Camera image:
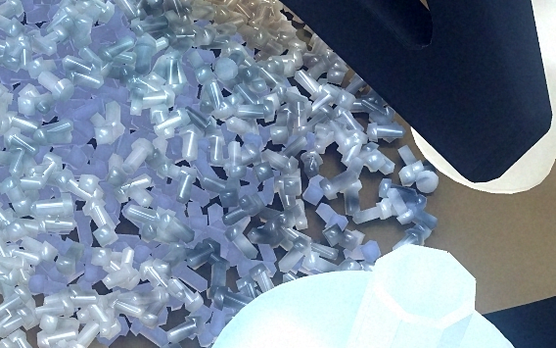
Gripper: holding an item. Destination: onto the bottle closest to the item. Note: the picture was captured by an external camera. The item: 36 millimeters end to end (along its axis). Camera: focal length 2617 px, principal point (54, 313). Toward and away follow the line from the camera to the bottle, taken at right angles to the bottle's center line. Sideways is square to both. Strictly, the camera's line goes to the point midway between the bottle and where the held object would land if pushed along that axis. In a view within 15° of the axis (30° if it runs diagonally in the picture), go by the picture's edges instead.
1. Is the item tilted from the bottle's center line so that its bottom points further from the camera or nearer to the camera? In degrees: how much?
4 degrees nearer
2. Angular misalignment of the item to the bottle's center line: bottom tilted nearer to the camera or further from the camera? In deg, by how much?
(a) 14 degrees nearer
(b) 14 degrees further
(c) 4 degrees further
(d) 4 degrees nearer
d
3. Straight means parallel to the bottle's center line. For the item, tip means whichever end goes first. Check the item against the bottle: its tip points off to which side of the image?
Left
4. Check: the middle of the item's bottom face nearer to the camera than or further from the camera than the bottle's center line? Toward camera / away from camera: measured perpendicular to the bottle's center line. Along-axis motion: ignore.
Further
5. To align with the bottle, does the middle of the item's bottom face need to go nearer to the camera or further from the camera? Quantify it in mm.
5 mm nearer
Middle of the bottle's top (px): (424, 285)
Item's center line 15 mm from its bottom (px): (527, 44)
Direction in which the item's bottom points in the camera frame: [-0.22, 0.64, 0.74]
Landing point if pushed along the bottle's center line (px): (437, 257)
